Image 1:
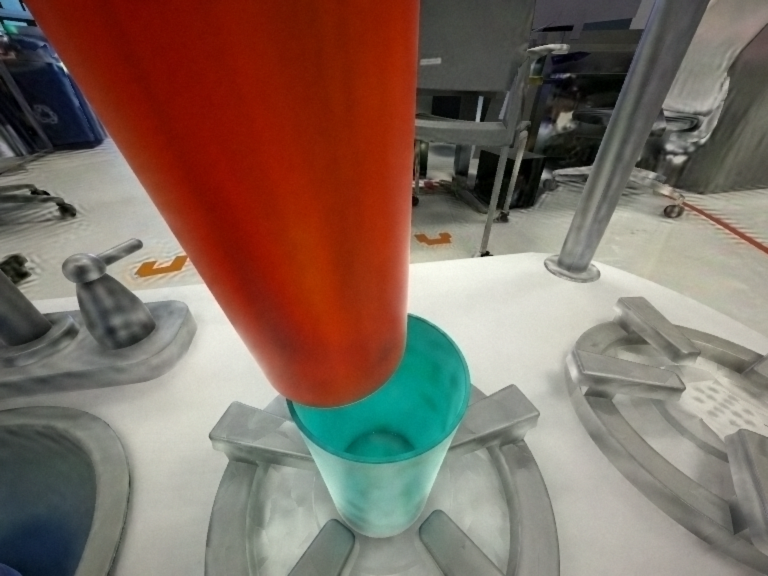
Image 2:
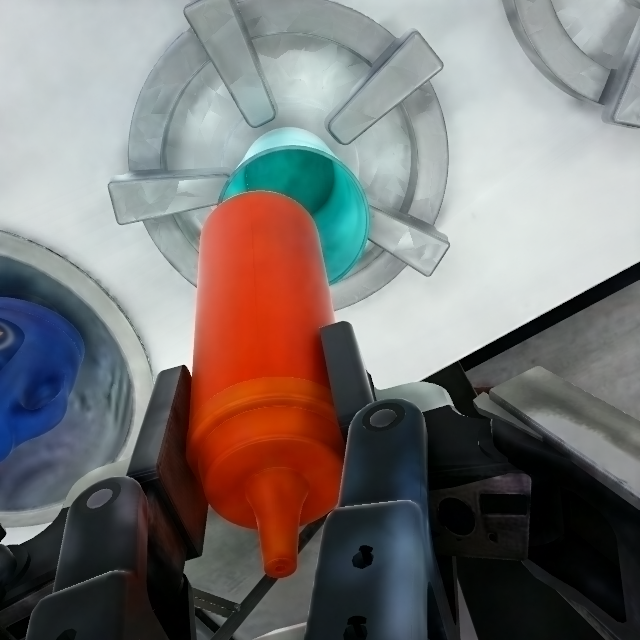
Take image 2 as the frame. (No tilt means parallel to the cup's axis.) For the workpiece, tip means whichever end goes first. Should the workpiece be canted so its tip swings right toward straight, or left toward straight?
Right

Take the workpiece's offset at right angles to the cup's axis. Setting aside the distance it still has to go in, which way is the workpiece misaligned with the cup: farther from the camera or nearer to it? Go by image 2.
Farther

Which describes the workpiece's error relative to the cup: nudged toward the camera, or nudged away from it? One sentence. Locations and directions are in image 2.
It's nudged away from the camera.

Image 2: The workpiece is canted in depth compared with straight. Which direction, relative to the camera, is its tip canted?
Toward the camera

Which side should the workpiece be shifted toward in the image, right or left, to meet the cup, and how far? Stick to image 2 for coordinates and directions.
Right, 10.5 mm
